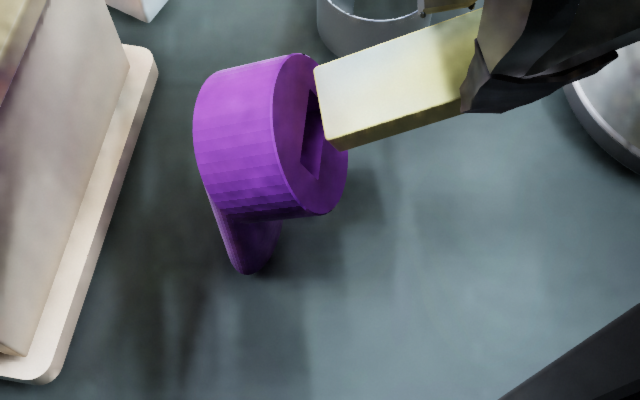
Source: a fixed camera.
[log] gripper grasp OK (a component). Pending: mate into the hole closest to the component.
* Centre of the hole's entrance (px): (314, 134)
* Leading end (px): (324, 110)
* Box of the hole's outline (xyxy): [299, 88, 326, 180]
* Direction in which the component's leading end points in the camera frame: [-0.92, 0.27, 0.30]
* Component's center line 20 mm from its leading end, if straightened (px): (385, 99)
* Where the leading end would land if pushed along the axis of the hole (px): (304, 114)
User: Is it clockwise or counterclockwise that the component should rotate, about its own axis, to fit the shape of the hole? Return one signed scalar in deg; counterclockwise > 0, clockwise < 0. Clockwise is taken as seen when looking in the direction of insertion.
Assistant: -10
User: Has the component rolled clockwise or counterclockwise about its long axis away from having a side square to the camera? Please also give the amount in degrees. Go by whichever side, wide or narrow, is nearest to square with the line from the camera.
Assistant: 29° clockwise
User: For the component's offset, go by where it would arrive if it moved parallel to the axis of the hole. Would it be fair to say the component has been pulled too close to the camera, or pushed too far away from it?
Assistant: pulled
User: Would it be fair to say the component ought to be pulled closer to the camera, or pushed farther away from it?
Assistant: pushed
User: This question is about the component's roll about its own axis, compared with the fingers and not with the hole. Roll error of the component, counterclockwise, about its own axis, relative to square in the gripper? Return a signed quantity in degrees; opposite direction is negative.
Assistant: +5
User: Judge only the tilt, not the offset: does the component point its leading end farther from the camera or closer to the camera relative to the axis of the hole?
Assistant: Closer
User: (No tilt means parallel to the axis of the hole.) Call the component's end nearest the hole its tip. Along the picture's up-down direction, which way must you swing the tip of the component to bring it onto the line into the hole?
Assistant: Upward
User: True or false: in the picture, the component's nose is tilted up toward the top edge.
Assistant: False
